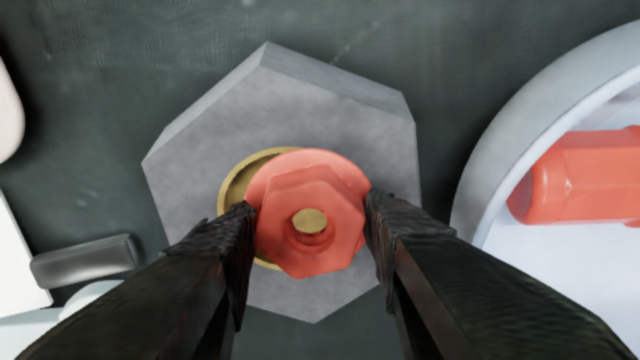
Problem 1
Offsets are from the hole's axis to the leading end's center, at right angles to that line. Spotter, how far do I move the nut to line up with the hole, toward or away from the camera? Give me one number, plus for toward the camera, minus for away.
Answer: -8.0 mm
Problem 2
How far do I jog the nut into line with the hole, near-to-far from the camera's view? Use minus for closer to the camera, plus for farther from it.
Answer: +8.0 mm
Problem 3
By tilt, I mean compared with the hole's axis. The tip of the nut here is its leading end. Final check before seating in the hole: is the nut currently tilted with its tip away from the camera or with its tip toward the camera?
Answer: It is tilted with its tip 6.6° away from the camera.
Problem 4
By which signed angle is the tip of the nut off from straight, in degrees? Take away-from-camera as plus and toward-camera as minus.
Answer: +6.6°
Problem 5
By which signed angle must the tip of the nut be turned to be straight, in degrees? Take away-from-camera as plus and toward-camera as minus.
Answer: -6.6°
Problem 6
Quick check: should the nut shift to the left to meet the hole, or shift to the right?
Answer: It should shift to the left.
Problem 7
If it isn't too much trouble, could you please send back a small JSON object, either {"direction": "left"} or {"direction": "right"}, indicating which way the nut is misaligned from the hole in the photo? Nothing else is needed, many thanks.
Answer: {"direction": "right"}
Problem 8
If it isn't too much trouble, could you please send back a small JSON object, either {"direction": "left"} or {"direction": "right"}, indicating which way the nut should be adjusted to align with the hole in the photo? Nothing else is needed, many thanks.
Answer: {"direction": "left"}
